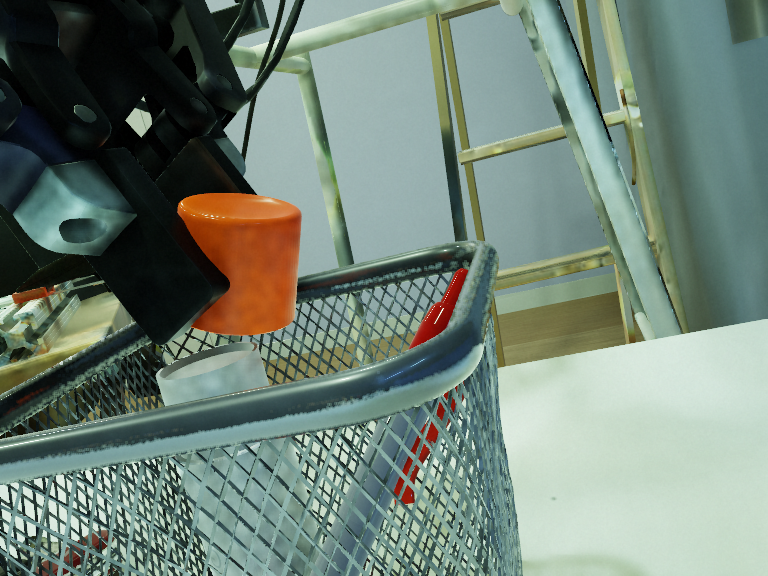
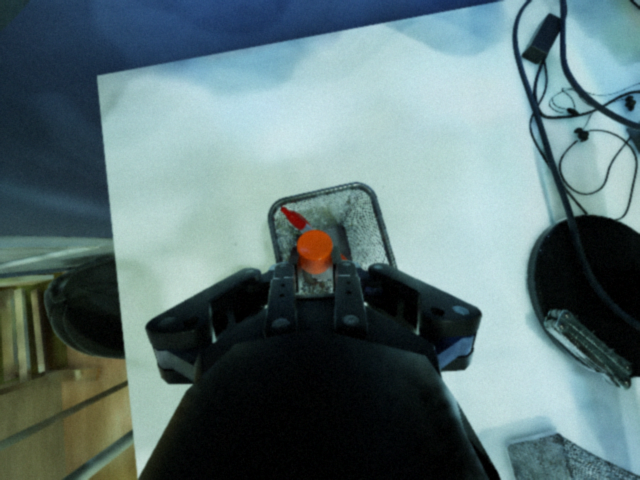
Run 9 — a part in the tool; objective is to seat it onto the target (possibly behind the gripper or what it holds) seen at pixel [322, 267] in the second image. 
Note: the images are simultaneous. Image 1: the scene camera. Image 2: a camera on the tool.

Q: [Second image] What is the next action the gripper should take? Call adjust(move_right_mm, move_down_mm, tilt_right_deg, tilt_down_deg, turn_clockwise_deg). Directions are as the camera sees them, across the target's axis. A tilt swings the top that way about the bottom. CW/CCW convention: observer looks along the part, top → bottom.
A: adjust(6.0, 6.8, 2, 22, 0)
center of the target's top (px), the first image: [207, 359]
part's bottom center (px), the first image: [235, 312]
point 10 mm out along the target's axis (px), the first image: [194, 318]
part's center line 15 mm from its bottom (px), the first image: [238, 250]
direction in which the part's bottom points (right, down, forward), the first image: [-0.11, 0.94, 0.32]
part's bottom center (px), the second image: [315, 259]
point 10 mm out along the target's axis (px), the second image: [322, 267]
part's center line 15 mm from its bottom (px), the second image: [315, 250]
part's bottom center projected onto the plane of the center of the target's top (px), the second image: [315, 259]
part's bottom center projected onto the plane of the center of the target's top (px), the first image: [245, 347]
